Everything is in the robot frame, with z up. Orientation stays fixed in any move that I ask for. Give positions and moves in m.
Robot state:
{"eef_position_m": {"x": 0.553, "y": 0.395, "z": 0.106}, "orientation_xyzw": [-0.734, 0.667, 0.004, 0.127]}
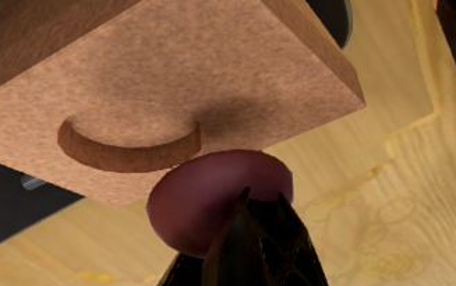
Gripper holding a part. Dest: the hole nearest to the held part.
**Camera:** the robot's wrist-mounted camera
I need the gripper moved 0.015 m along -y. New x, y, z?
{"x": 0.553, "y": 0.380, "z": 0.106}
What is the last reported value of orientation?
[-0.734, 0.667, 0.004, 0.127]
